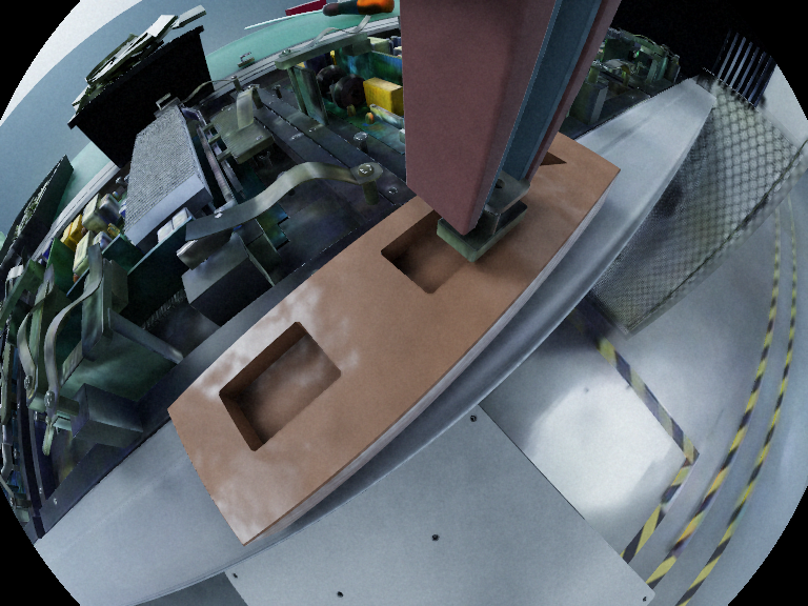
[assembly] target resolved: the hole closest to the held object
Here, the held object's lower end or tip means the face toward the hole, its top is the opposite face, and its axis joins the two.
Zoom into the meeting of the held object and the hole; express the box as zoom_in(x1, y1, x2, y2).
zoom_in(290, 60, 590, 360)
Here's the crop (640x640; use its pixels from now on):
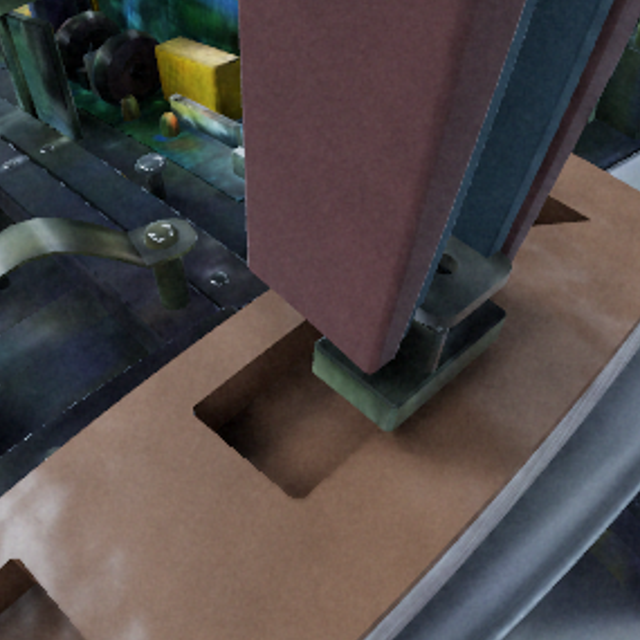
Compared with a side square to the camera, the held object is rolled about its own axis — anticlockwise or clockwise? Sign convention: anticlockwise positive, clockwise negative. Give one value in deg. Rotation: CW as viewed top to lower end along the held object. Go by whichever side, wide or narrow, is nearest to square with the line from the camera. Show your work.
Across its lower end, its midline runs from [372, 323] to [448, 381]
Square to the camera, that would run from [360, 338] to [458, 365]
So it's rolled about 29° clockwise
Final answer: -29
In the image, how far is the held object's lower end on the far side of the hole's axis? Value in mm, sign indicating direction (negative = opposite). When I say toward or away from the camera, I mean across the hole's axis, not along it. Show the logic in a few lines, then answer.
Lower end at [409, 351], hole at [324, 383]
Gap along the axis ≈ 2.4 mm
Pushed straight in, it lands at [407, 363]
Its miss has a component of 30.3 px further from the camera
Scale that way ≈ 5.98 px/mm
Offset = 30.3 / 5.98 = 5.1 mm
Final answer: 5.1
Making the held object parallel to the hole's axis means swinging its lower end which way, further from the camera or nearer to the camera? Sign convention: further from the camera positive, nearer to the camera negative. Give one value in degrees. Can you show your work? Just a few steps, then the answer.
Lower end at [409, 351]
10 mm back along its center line: [423, 296]
If it were straight, that would be at [419, 294]
The difference has a component of 0.9 px nearer to the camera
At about 5.85 px/mm, that's 0.9 / 5.85 = 0.2 mm
Its top leans asin(0.2 / 10) = 1° that way, so its lower end points further from the camera
Final answer: -1
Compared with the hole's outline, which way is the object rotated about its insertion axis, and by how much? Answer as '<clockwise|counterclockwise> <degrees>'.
clockwise 2
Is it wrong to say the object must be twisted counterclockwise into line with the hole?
No
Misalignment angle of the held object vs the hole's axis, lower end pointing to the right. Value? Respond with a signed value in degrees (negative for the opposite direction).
-3
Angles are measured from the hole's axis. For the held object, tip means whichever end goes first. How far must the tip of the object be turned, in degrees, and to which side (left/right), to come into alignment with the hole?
3 degrees, right
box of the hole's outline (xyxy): [188, 290, 452, 503]
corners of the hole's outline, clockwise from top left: [188, 410], [344, 290], [452, 361], [297, 503]
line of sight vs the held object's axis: 42 degrees
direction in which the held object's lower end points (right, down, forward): [0.04, 0.43, 0.90]
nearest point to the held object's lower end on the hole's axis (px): [324, 371]
